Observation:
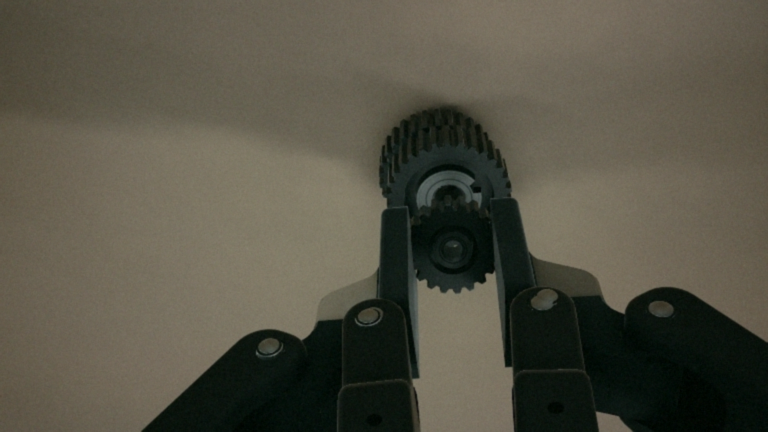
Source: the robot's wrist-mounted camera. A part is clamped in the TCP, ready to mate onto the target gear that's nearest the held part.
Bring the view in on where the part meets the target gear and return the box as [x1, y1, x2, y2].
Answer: [350, 50, 610, 310]
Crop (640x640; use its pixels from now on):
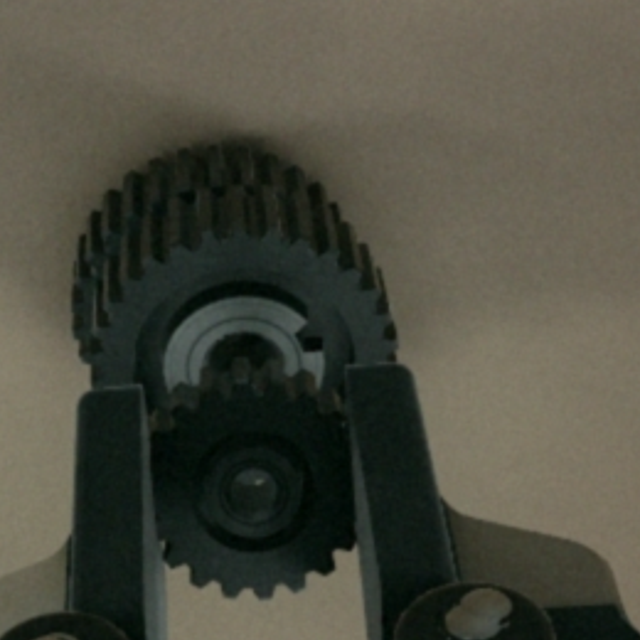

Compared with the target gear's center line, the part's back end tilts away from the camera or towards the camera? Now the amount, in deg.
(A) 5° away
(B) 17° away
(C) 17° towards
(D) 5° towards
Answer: C

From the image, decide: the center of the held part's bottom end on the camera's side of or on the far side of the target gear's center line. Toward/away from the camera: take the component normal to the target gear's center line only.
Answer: Far side

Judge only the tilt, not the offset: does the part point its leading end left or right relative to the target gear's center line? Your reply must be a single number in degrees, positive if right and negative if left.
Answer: 0

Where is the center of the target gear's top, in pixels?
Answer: [243, 366]

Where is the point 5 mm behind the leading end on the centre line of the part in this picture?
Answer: [252, 478]

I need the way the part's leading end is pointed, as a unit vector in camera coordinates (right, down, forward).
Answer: [0.06, -0.25, 0.97]

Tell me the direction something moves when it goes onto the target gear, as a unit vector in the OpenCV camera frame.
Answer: [0.02, -0.53, 0.85]

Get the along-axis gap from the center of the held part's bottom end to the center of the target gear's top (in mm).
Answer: 13.4 mm

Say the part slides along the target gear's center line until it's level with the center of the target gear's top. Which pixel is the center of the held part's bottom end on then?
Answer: [244, 394]
